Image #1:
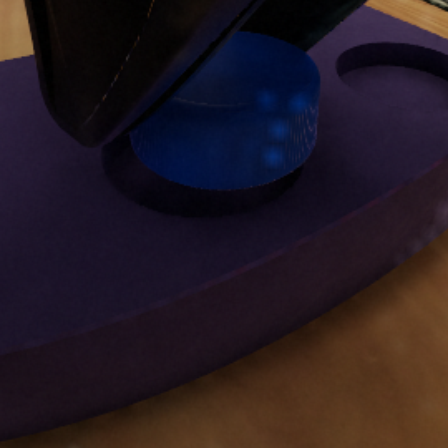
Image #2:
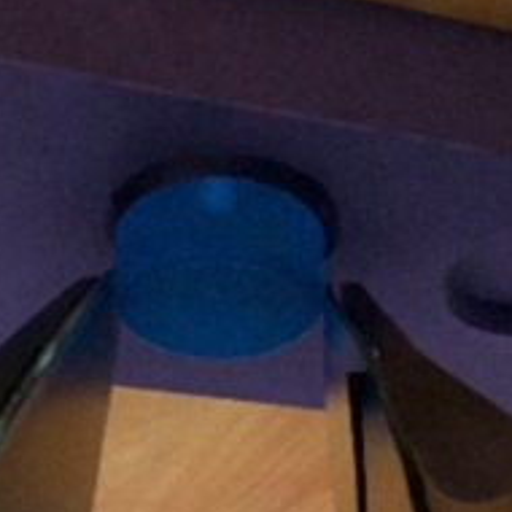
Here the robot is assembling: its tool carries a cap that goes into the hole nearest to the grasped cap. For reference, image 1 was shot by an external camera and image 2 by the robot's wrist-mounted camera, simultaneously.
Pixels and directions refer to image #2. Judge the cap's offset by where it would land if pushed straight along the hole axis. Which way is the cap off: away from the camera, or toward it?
toward
